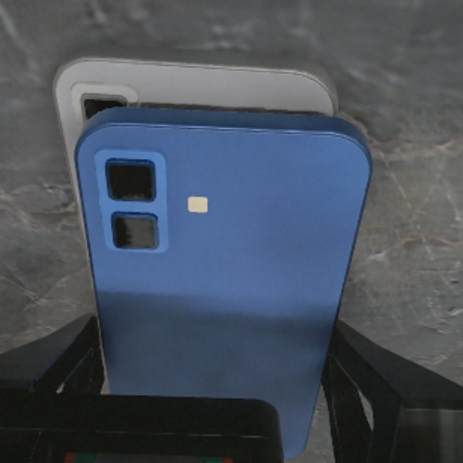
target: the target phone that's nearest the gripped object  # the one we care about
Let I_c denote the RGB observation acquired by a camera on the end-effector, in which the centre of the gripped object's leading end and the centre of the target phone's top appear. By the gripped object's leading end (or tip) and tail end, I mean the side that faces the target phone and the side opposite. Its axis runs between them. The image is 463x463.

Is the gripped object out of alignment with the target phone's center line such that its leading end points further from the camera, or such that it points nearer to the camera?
Further
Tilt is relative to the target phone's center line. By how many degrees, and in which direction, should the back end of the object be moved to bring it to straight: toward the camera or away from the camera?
4°, away from the camera
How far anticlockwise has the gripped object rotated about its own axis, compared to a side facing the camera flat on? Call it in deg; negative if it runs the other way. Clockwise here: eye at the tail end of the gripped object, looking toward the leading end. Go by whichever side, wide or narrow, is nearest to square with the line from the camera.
1
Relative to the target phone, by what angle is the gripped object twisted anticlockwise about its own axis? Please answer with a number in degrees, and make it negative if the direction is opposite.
-1
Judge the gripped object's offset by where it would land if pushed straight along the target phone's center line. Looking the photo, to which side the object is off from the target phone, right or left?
Right
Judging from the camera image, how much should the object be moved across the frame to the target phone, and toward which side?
9 mm toward the left
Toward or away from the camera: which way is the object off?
Away from the camera
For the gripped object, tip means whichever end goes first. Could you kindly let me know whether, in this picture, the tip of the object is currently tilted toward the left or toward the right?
The tip is tilted toward the left.
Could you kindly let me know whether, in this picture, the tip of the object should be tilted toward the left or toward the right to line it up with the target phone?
The tip should be tilted toward the right.
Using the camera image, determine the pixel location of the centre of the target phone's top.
[195, 273]
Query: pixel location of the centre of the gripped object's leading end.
[216, 317]
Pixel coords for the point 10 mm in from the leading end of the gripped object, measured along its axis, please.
[214, 342]
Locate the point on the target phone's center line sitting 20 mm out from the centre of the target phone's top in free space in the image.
[186, 322]
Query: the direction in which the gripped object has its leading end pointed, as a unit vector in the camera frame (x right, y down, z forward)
[0.05, -0.70, 0.71]
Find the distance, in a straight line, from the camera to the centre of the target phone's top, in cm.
20.6 cm
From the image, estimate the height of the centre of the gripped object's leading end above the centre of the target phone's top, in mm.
12 mm
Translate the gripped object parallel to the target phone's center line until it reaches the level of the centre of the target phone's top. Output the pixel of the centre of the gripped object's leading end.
[220, 289]
